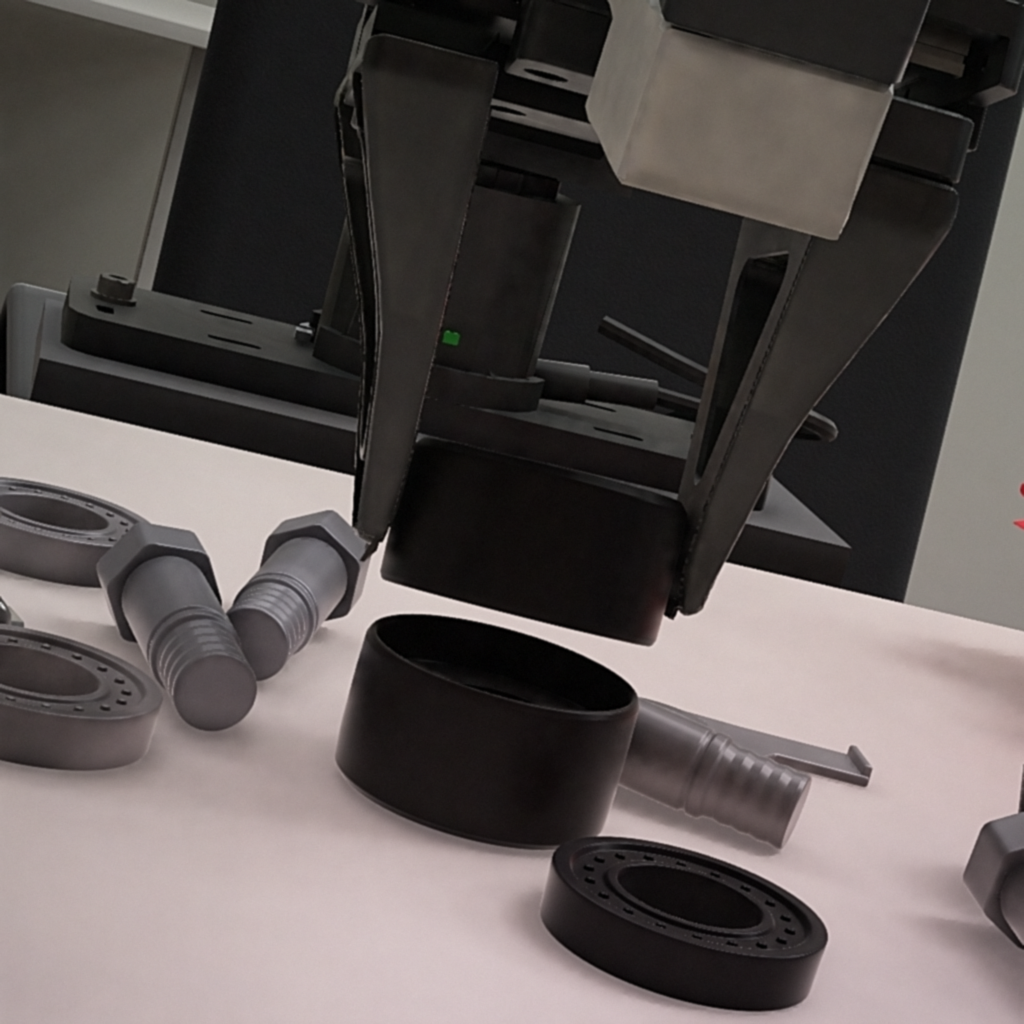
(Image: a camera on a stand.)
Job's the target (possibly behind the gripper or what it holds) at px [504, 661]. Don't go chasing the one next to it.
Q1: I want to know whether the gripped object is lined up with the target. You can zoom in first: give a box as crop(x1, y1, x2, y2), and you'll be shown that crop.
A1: crop(230, 320, 730, 820)
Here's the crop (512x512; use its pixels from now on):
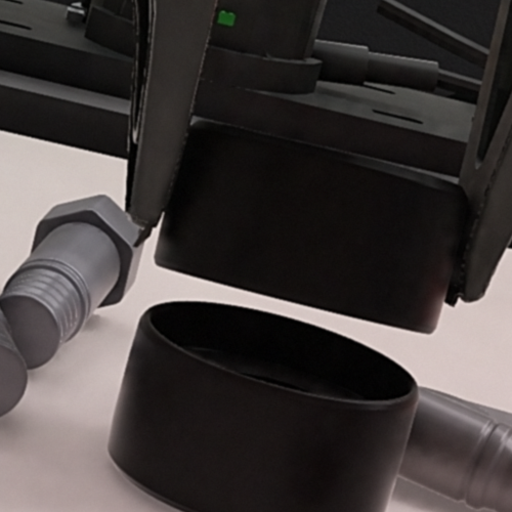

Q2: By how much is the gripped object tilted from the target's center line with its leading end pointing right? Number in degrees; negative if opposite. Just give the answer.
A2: +1

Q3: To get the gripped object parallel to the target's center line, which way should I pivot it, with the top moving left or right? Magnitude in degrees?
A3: right, 1°

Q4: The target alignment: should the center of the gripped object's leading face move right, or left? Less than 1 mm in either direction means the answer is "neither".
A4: neither

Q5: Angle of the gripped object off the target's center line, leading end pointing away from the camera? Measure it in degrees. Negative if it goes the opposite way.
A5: -12
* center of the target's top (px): (281, 349)
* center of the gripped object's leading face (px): (293, 300)
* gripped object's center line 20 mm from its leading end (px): (324, 174)
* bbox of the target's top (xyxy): [143, 299, 419, 403]
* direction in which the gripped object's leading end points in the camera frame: [-0.24, 0.97, -0.02]
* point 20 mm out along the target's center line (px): (315, 227)
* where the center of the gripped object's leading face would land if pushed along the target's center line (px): (279, 348)
